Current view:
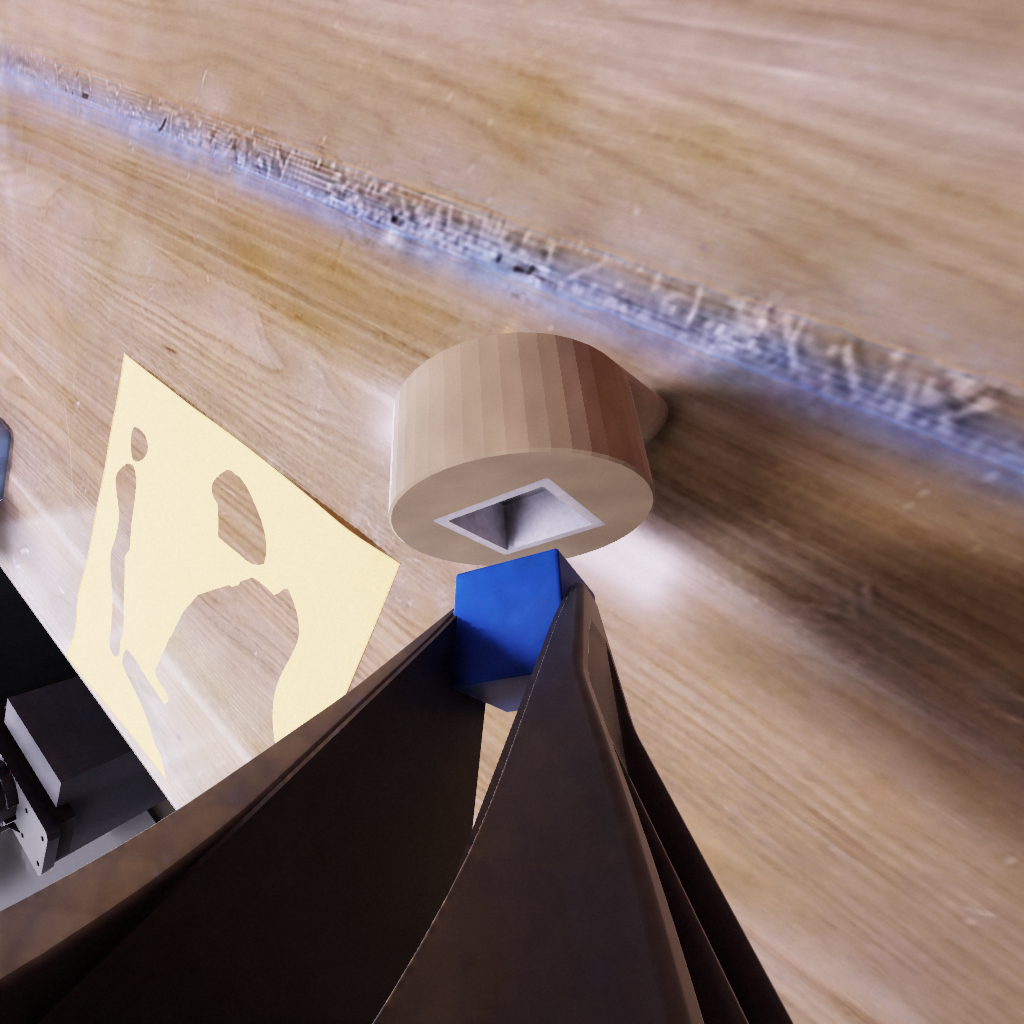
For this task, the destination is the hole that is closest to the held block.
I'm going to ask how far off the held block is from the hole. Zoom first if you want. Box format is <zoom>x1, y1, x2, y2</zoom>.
<zoom>270, 360, 640, 730</zoom>
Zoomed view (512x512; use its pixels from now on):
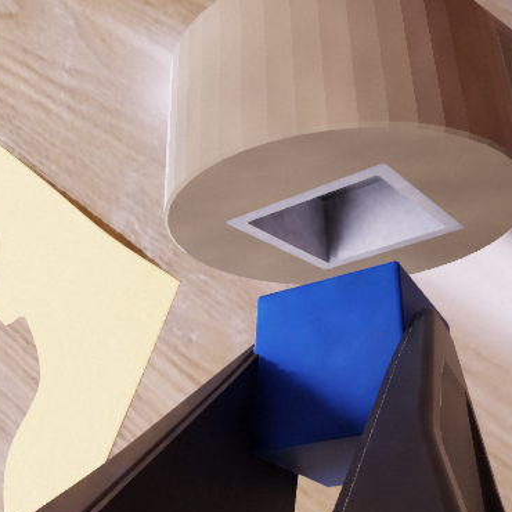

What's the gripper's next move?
Swing the held block's back end 3° right and 10° farther from the camera, pivoting on its leading end. Turn it 7° counterclockwise, as seen from its back end. Shift the held block 5.0 mm farther from the camera. Then push it straight in.

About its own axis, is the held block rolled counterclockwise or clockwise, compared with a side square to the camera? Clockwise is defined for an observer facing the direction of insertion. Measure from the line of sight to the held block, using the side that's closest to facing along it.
Counterclockwise

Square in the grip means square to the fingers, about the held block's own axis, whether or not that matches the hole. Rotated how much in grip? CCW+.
+3°

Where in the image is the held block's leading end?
(357, 309)

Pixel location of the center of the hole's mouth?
(349, 225)

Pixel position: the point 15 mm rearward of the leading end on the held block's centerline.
(360, 394)

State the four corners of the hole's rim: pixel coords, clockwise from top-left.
(245, 222), (377, 174), (446, 227), (328, 263)

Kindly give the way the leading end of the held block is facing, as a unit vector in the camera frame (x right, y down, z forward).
[-0.02, -0.81, 0.59]

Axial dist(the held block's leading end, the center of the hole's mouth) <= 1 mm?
No

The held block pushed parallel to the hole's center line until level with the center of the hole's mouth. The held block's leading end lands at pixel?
(348, 214)

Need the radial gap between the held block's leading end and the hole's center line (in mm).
5.0
